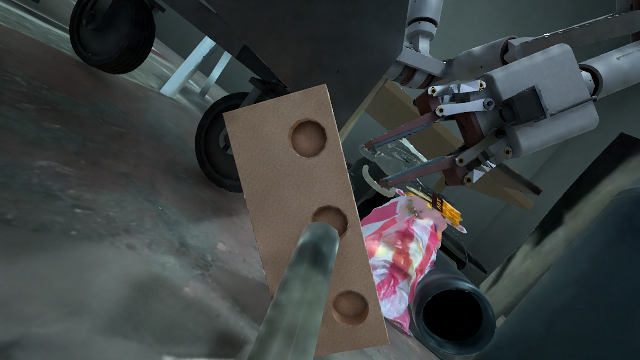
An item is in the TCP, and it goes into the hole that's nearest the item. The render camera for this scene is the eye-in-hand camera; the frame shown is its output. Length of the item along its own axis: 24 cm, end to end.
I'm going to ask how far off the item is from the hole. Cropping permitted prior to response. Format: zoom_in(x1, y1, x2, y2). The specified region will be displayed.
zoom_in(210, 130, 440, 360)
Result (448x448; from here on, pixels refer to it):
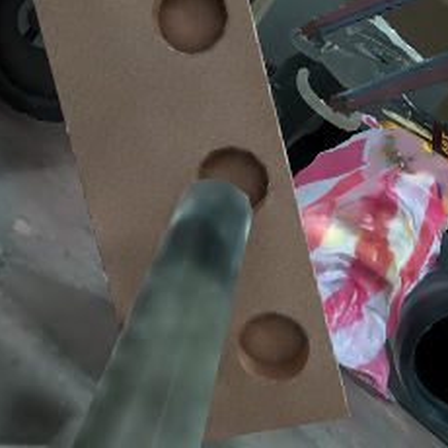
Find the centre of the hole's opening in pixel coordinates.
[231, 184]
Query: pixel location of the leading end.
[217, 205]
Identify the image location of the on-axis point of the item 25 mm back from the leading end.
[200, 253]
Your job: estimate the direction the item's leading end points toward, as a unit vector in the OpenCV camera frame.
[0.24, -0.46, 0.85]
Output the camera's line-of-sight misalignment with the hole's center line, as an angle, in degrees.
14°
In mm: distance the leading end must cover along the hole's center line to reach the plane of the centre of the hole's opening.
Hard to tell from nearly end-on: about 18 to 42 mm. A look from the side would settle it.
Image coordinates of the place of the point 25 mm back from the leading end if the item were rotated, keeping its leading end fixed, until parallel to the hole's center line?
[209, 226]
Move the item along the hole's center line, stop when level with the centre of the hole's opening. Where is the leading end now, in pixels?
[225, 185]
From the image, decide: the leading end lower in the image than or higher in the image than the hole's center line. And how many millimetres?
Lower, 0.7 mm
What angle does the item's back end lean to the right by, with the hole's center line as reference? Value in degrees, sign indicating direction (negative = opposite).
-8
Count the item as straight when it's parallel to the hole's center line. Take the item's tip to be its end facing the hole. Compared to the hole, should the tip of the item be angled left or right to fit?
Left.
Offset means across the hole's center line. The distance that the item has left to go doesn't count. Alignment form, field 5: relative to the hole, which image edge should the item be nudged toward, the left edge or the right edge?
Right edge
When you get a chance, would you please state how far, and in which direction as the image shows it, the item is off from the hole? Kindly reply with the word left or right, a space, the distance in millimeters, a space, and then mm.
left 2.7 mm
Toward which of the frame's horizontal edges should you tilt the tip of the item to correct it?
Toward the bottom edge
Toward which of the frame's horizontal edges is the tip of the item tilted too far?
Toward the top edge
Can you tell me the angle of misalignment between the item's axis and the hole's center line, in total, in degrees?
25°
